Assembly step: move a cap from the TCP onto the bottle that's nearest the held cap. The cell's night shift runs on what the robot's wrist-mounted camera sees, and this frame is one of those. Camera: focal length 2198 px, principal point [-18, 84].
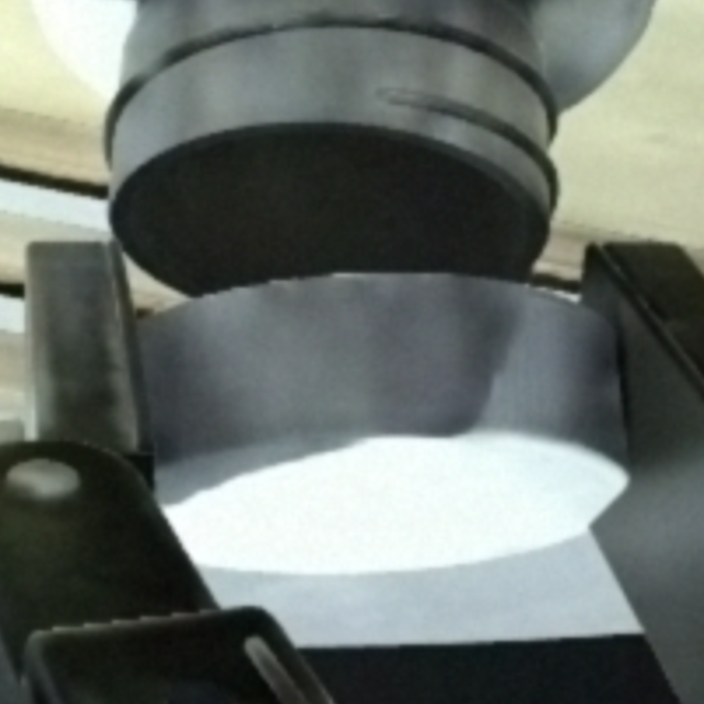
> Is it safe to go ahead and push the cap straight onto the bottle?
No. Swing the cap's back end 6 deg to the left and 6 deg toward the viewer, pivoting on its leading end. Move the cap 2 mm to the left. Then push it straight on.
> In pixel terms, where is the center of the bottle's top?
[324, 232]
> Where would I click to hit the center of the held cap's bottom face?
[350, 365]
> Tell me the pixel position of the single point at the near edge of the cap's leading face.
[358, 272]
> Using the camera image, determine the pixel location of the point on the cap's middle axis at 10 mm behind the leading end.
[360, 493]
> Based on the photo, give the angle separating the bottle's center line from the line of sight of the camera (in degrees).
62
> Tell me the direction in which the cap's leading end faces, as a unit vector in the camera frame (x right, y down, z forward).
[0.00, -0.90, 0.44]
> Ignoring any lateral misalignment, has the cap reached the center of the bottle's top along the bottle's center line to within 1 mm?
no
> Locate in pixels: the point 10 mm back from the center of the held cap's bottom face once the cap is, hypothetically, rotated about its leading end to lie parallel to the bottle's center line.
[347, 488]
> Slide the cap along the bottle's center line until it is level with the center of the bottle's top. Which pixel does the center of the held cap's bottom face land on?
[354, 232]
